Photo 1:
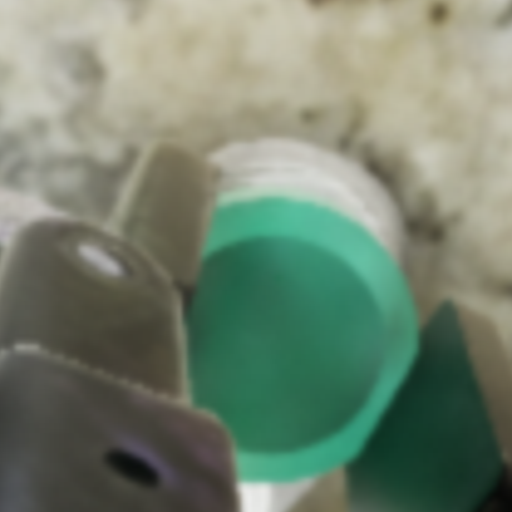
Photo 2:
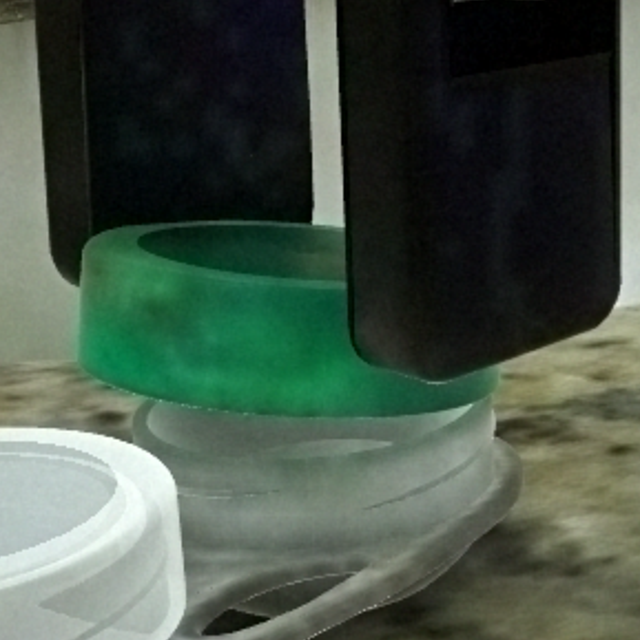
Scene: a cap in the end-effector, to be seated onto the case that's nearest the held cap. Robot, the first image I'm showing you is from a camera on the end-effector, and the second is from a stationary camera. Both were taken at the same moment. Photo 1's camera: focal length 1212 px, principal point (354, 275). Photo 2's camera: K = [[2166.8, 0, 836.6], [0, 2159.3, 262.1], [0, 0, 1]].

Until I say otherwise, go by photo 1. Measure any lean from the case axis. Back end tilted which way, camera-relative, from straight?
Toward the camera.
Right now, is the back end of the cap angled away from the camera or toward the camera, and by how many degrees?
Toward the camera, 8.6 degrees
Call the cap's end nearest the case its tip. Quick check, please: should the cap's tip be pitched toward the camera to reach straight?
Yes
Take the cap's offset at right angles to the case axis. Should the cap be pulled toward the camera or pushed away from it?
pulled
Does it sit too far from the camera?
Yes.
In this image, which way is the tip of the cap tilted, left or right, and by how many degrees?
Left, 5.2 degrees
